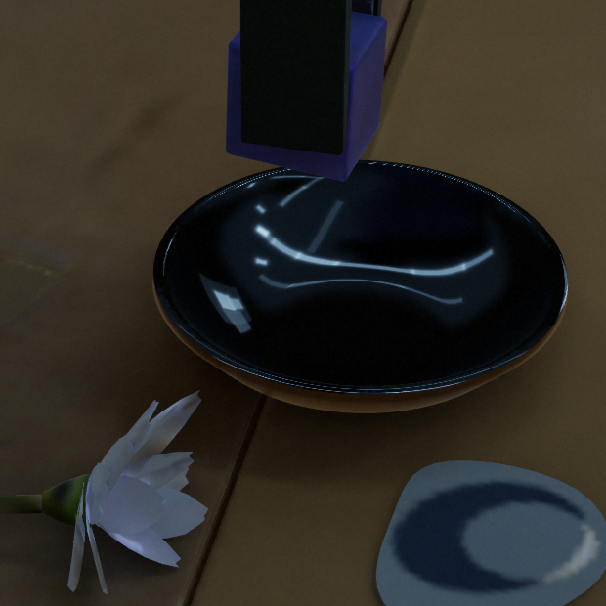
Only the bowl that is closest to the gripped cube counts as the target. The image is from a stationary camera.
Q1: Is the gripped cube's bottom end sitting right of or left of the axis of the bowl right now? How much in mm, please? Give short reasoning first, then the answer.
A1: Lower end at (305, 141), bowl at (361, 266)
Gap along the axis ≈ 29.4 mm
Pushed straight in, it lands at (301, 245)
Its miss has a component of 60.9 px left
Scale that way ≈ 4.13 px/mm
Offset = 60.9 / 4.13 = 14.7 mm
So: left, 14.7 mm

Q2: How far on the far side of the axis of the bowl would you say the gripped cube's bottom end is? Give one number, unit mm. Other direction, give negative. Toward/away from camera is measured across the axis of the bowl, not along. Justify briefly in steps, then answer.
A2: Lower end at (305, 141), bowl at (361, 266)
Gap along the axis ≈ 29.4 mm
Pushed straight in, it lands at (301, 245)
Its miss has a component of 18.5 px away from the camera
Scale that way ≈ 2.3 px/mm
Offset = 18.5 / 2.3 = 8.0 mm
So: 8.0

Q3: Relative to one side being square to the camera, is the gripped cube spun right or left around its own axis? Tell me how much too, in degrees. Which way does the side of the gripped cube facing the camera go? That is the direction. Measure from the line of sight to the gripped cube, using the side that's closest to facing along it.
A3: left, 20°
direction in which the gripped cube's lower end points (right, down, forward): [-0.05, 0.82, 0.56]
